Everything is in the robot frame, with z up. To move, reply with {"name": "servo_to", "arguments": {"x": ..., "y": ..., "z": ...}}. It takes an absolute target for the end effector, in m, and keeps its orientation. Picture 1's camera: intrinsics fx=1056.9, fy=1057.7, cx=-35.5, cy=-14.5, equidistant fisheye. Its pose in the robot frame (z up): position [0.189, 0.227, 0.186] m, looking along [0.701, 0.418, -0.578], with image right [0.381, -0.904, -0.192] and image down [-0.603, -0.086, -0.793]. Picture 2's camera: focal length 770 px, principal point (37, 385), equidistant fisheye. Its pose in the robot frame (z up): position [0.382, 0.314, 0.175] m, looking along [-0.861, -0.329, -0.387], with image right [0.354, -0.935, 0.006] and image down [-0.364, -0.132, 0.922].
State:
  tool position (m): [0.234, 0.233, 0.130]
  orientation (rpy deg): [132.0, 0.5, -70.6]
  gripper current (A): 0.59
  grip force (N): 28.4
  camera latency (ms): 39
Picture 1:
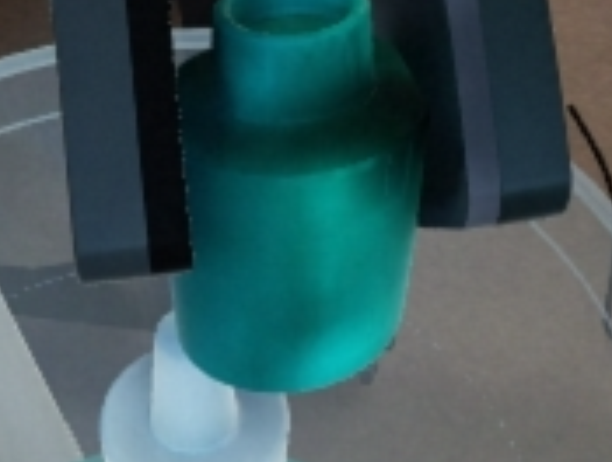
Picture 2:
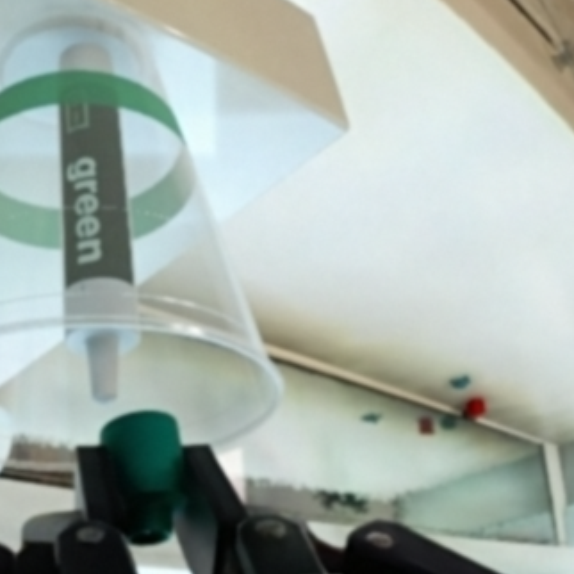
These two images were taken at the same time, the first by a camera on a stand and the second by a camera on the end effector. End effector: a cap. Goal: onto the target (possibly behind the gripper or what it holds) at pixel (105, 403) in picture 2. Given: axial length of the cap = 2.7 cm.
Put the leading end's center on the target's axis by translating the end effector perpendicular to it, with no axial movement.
{"name": "servo_to", "arguments": {"x": 0.235, "y": 0.241, "z": 0.130}}
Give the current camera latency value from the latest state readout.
39 ms
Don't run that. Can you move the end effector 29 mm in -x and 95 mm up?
{"name": "servo_to", "arguments": {"x": 0.205, "y": 0.233, "z": 0.225}}
